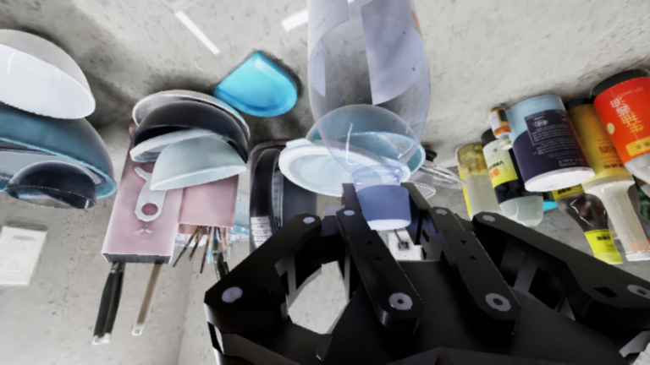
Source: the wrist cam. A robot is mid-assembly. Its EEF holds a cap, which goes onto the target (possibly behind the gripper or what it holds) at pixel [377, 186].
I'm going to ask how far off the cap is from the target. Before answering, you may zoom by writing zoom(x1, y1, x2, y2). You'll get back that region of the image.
zoom(320, 130, 420, 230)
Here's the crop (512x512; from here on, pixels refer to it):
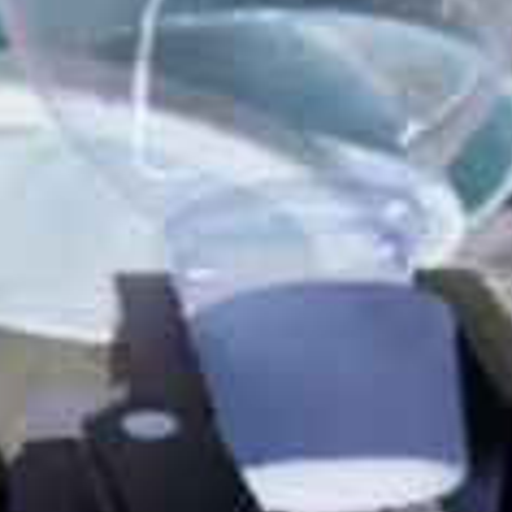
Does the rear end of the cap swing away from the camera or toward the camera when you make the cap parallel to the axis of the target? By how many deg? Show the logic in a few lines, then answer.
Leading end at x=312, y=325
10 mm back along its center line: x=320, y=412
If it were straight, that would be at x=322, y=411
The difference has a component of 0.6 px away from the camera
At about 2.53 px/mm, that's 0.6 / 2.53 = 0.2 mm
Its rear end leans asin(0.2 / 10) = 1° that way, so its leading end points toward the camera
Final answer: toward, 1 degree
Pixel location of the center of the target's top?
x=292, y=291
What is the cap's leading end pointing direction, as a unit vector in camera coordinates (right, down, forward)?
[-0.01, -0.93, 0.35]
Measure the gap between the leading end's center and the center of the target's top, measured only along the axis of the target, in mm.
3.6 mm
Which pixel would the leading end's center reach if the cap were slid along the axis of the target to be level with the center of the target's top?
x=309, y=295
